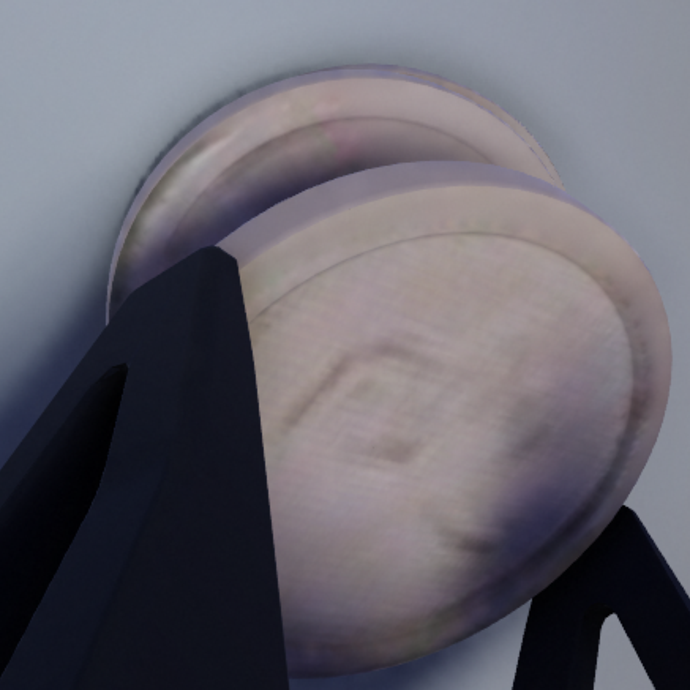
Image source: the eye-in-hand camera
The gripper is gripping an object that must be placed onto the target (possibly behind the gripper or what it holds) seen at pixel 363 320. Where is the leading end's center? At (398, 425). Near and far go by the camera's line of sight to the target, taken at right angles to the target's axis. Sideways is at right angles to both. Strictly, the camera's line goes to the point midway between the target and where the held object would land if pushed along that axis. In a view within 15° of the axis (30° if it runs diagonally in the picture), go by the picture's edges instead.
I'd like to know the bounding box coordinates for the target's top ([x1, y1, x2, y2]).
[108, 76, 579, 523]
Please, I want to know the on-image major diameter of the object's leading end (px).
581
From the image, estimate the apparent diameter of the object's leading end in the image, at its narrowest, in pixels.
430
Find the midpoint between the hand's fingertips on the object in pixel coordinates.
(428, 416)
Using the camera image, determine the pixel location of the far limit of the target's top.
(457, 486)
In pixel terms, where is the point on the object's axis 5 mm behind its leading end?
(411, 447)
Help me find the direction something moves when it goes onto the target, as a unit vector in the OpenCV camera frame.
[-0.31, -0.35, 0.88]
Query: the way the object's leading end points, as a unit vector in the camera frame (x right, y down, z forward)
[-0.38, -0.46, 0.80]
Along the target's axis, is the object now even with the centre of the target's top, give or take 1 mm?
No
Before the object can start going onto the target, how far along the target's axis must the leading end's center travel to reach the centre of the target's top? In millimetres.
25.4 mm
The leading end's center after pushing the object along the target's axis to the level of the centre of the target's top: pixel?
(356, 348)
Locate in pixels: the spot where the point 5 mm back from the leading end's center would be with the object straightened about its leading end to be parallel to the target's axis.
(409, 444)
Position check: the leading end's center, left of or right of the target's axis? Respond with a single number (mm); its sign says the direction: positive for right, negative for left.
-3.3
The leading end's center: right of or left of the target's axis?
Left
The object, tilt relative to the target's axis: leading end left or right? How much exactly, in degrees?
1° left
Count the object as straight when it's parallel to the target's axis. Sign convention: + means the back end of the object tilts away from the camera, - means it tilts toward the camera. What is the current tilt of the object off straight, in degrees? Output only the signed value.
+9
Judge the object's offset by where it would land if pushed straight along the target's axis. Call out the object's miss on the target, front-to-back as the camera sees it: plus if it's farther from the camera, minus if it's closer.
+3.9 mm
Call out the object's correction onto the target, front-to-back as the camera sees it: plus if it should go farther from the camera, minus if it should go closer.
-3.9 mm
